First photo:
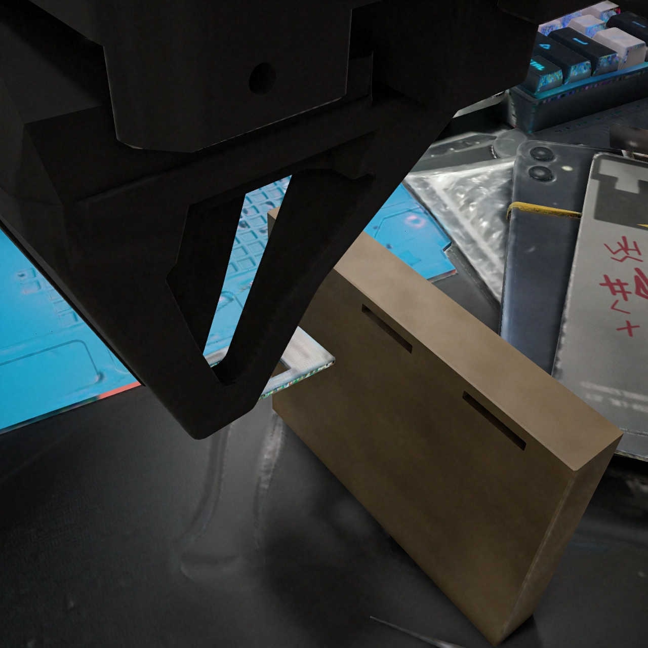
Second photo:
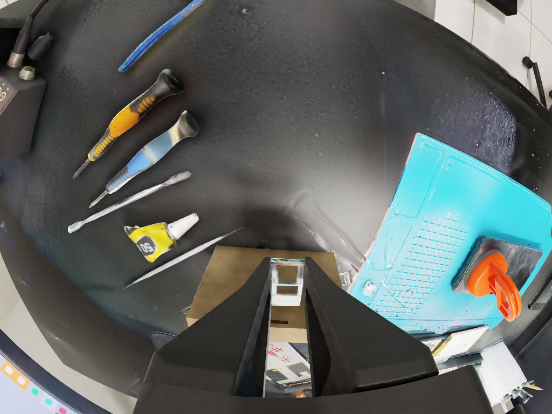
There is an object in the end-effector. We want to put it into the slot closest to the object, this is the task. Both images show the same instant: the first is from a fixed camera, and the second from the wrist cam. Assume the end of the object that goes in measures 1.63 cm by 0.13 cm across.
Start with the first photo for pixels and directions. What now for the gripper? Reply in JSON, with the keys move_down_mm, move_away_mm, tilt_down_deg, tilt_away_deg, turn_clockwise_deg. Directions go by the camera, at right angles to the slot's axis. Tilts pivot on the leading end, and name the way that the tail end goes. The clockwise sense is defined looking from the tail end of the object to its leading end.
{"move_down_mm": 5.5, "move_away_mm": -3.1, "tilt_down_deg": 5, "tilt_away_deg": 8, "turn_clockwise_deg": 1}
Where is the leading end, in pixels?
(314, 340)
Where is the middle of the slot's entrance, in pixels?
(386, 327)
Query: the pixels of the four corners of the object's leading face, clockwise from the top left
(293, 319), (336, 358), (335, 363), (292, 323)
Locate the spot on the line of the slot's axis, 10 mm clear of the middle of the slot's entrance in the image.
(353, 346)
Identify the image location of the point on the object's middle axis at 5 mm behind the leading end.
(297, 348)
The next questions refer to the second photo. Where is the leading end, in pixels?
(285, 305)
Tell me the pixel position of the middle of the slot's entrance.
(273, 321)
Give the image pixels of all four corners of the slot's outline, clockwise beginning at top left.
(259, 319), (287, 320), (287, 324), (258, 322)
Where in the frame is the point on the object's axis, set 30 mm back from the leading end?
(288, 271)
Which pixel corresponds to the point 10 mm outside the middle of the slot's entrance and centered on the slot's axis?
(273, 311)
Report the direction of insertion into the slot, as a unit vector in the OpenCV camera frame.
[-0.04, 0.90, 0.43]
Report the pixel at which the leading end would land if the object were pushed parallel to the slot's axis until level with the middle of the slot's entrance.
(283, 323)
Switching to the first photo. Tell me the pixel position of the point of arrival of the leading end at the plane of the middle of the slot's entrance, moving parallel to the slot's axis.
(369, 310)
